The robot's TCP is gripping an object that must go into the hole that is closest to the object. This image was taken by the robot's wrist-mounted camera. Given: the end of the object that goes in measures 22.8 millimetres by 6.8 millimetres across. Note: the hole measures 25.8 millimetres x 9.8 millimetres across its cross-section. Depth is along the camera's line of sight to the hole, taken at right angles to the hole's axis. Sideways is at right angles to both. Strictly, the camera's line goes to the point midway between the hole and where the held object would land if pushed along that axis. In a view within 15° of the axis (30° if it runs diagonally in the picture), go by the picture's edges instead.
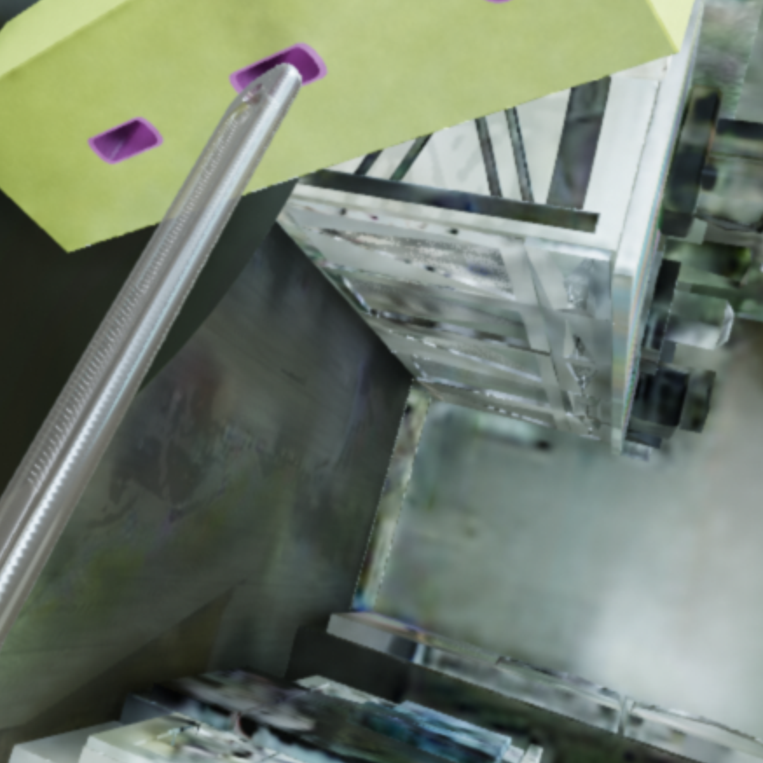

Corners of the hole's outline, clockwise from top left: [231, 76], [301, 44], [325, 73], [254, 103]

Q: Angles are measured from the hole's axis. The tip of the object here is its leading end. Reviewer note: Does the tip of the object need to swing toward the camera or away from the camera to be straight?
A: The tip needs to swing 10° toward the camera.

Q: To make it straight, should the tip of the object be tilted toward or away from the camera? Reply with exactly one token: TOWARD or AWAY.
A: TOWARD
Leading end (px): [274, 79]
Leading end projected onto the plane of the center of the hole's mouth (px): [277, 73]

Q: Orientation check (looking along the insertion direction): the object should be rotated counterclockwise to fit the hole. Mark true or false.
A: False

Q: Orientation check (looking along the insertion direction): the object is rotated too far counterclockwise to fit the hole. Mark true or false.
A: True
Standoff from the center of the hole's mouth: 2.1 mm
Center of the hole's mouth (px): [276, 75]
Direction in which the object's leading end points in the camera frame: [0.33, -0.69, 0.64]
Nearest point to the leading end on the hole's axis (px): [273, 80]
